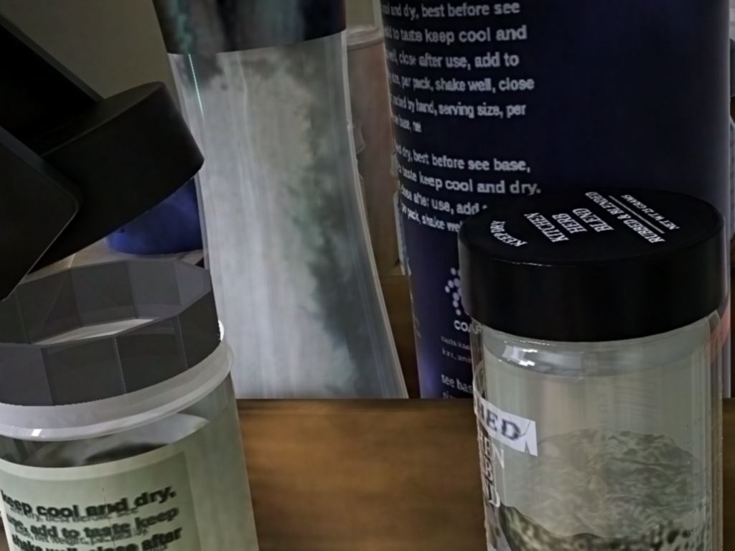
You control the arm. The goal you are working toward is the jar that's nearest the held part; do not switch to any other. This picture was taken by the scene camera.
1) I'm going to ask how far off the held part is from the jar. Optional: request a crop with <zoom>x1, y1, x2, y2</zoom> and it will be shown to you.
<zoom>0, 40, 390, 430</zoom>
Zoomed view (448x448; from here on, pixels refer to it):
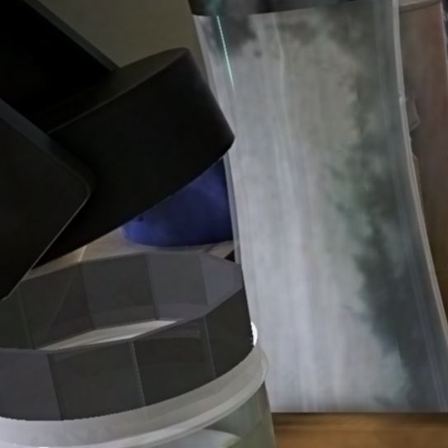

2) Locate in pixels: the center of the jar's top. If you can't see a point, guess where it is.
(102, 297)

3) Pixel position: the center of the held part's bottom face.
(88, 209)

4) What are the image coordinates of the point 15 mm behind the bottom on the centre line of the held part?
(39, 124)

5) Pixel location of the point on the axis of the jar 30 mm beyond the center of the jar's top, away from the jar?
(64, 111)

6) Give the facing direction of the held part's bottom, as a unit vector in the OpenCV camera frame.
[0.41, 0.85, 0.32]

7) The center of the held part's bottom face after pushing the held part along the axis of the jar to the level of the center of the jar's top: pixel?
(105, 292)

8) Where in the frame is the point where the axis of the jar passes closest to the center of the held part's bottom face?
(85, 214)

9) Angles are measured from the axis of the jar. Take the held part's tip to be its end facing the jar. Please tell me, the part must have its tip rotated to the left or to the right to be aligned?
To the left.

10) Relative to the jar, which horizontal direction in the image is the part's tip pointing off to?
Right

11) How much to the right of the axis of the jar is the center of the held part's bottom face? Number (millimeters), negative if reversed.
0.5

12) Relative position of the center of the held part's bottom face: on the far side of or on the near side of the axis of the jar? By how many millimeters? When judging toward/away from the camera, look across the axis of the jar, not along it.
far side, 2.4 mm

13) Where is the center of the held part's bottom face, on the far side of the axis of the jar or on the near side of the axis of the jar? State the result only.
far side

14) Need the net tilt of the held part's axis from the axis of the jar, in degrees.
18°
